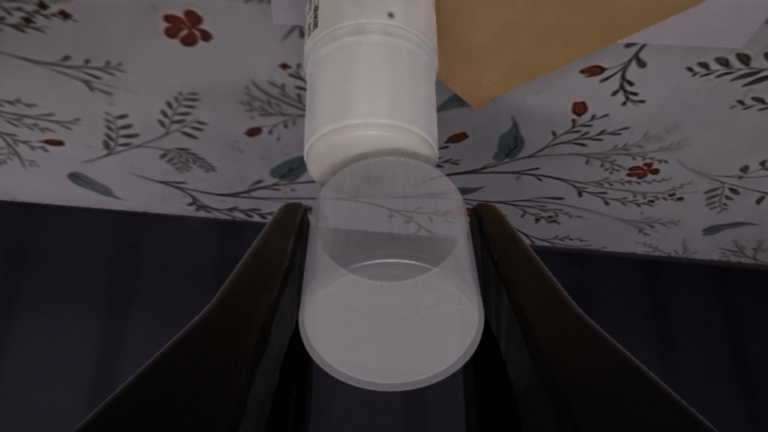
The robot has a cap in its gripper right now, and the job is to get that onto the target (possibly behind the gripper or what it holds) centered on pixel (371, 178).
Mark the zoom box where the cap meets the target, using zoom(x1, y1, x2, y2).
zoom(190, 50, 530, 390)
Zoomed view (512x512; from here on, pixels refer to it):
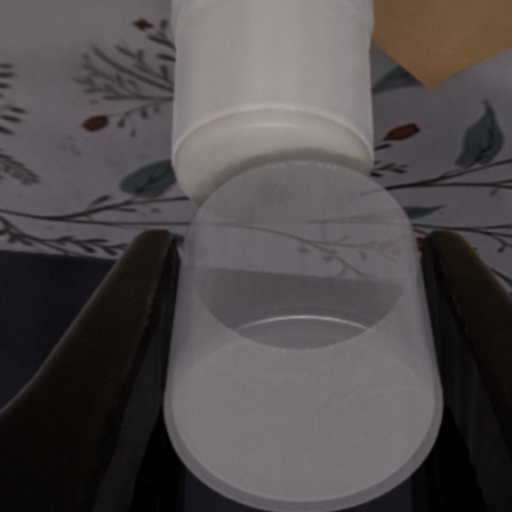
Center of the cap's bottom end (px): (300, 262)
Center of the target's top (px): (273, 193)
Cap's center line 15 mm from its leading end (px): (302, 349)
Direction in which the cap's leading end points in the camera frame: [-0.01, -0.56, 0.83]
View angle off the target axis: 60°
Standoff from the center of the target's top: 9 mm
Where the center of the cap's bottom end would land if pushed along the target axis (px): (299, 194)
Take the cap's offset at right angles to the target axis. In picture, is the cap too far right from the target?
Yes
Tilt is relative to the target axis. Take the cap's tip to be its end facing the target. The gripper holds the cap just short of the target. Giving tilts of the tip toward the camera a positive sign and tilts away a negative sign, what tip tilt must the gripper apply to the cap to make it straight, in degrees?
+29°
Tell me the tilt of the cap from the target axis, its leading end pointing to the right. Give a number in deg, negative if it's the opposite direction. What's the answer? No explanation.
0
